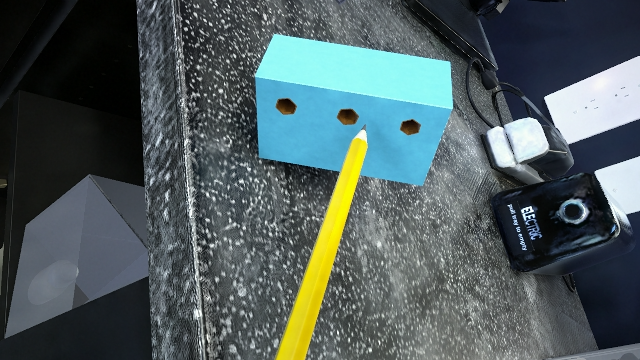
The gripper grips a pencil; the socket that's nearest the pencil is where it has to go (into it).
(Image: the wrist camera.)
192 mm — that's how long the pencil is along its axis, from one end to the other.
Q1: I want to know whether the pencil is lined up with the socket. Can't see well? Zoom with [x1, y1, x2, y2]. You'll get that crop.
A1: [320, 80, 440, 200]
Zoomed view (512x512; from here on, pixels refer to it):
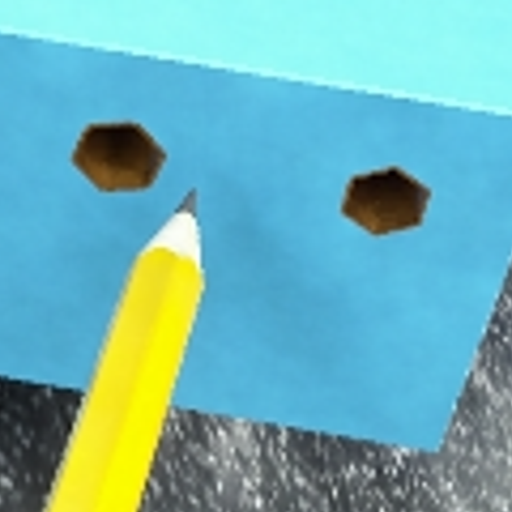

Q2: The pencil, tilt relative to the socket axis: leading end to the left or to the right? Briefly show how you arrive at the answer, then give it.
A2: Leading end at (193, 191)
30 mm back along its center line: (132, 379)
If it were straight, that would be at (160, 417)
The difference has a component of 33.7 px to the left
At about 11.68 px/mm, that's 33.7 / 11.68 = 2.9 mm
Its tail end leans asin(2.9 / 30) = 6° that way, so its leading end points to the right
Answer: Right

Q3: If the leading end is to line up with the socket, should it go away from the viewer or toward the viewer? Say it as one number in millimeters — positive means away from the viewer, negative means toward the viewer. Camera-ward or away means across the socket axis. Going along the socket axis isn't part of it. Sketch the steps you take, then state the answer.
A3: Leading end at (193, 191), socket at (118, 157)
Gap along the axis ≈ 6.5 mm
Pushed straight in, it lands at (199, 149)
Its miss has a component of 20.9 px toward the viewer
Scale that way ≈ 7.79 px/mm
Offset = 20.9 / 7.79 = 2.7 mm
Answer: 2.7

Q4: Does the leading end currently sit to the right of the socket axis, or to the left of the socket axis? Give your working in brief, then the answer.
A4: Leading end at (193, 191), socket at (118, 157)
Gap along the axis ≈ 6.5 mm
Pushed straight in, it lands at (199, 149)
Its miss has a component of 79.0 px to the right
Scale that way ≈ 10.0 px/mm
Offset = 79.0 / 10.0 = 7.9 mm
Answer: Right

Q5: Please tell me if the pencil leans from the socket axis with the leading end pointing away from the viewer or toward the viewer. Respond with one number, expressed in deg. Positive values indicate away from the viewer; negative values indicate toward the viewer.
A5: 7

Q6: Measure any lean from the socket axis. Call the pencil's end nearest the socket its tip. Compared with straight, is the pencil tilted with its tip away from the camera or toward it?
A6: It's tilted with its tip away from the camera.
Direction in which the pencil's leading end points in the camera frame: [0.25, -0.63, 0.74]
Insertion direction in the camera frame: [0.17, -0.73, 0.66]
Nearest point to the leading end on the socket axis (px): (110, 199)
